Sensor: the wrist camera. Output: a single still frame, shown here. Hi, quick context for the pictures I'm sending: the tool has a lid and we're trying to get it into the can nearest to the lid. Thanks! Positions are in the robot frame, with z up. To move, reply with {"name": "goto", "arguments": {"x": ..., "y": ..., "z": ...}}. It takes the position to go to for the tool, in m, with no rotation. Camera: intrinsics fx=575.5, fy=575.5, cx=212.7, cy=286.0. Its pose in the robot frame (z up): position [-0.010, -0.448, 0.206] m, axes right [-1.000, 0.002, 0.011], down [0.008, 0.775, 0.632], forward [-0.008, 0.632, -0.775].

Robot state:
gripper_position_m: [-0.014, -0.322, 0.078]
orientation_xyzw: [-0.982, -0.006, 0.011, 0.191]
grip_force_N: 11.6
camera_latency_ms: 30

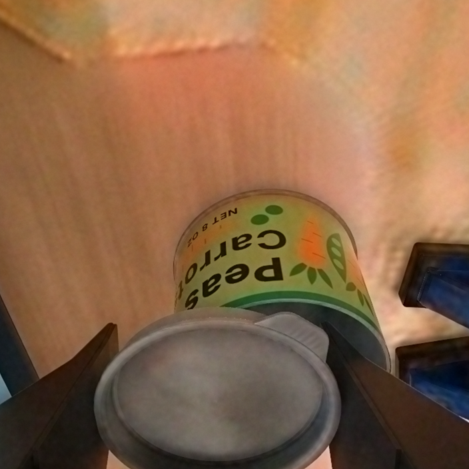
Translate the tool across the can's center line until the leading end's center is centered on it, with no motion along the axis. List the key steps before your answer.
Now at [-0.014, -0.322, 0.078]
Move by [-0.018, 0.003, 0.000]
x: -0.014 - 0.018 = -0.032
y: -0.322 + 0.003 = -0.319
z: 0.078 + 0.000 = 0.078
Final answer: {"name": "goto", "arguments": {"x": -0.032, "y": -0.319, "z": 0.078}}
